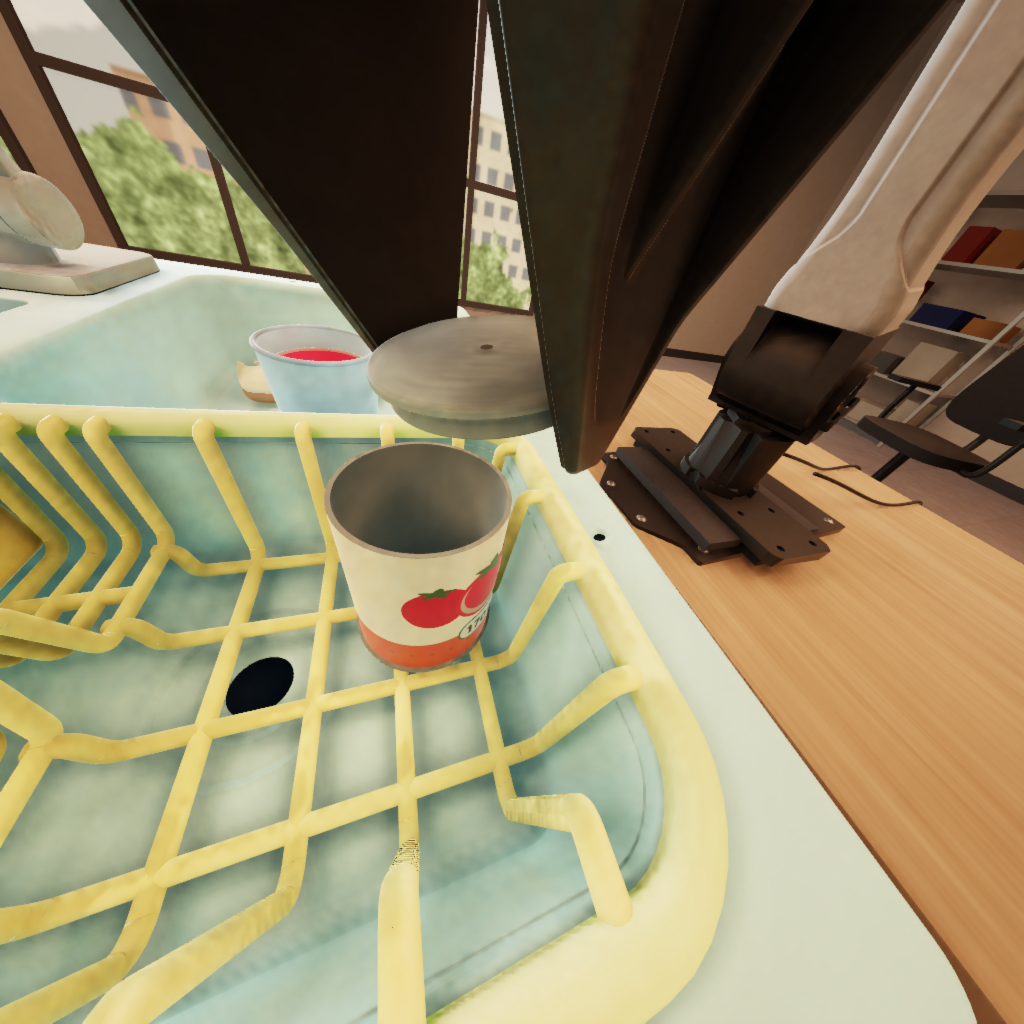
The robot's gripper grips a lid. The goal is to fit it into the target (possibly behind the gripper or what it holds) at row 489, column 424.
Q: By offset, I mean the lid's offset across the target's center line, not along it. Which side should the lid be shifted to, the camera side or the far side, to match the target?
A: The camera side, 3.9 mm.
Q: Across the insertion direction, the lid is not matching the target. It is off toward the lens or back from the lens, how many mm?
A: Back from the lens, 3.9 mm.
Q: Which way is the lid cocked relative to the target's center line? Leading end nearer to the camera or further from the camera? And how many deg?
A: further, 3°
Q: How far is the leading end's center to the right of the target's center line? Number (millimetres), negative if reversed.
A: 13.0
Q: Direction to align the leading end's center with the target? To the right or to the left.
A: left
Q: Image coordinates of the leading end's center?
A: (490, 384)
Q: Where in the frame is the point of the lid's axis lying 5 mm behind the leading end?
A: (488, 360)
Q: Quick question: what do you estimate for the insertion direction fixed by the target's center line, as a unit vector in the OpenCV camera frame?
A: [-0.18, 0.73, 0.66]
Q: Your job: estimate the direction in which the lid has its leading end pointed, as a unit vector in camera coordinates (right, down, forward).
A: [0.03, 0.69, 0.73]
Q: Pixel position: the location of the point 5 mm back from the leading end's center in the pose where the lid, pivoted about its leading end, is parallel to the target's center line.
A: (494, 360)
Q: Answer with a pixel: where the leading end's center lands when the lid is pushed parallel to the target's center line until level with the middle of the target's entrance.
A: (476, 484)
